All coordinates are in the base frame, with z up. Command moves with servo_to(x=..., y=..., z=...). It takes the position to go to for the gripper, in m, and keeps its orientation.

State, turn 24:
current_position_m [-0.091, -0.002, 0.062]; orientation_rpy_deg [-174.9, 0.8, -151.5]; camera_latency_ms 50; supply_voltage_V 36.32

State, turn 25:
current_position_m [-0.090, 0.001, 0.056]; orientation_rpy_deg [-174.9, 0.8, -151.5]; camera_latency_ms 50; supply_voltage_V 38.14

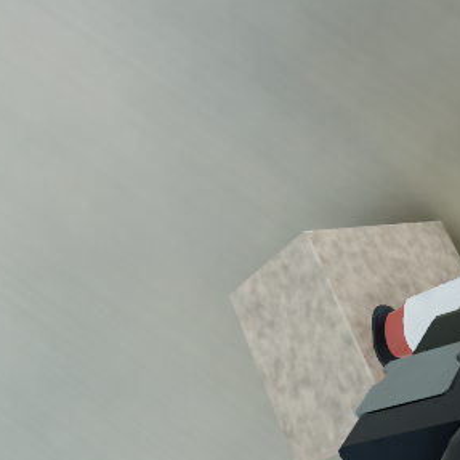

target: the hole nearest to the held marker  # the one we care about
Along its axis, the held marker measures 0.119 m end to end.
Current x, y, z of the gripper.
[-0.090, 0.001, 0.056]
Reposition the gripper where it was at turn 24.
servo_to(x=-0.091, y=-0.002, z=0.062)
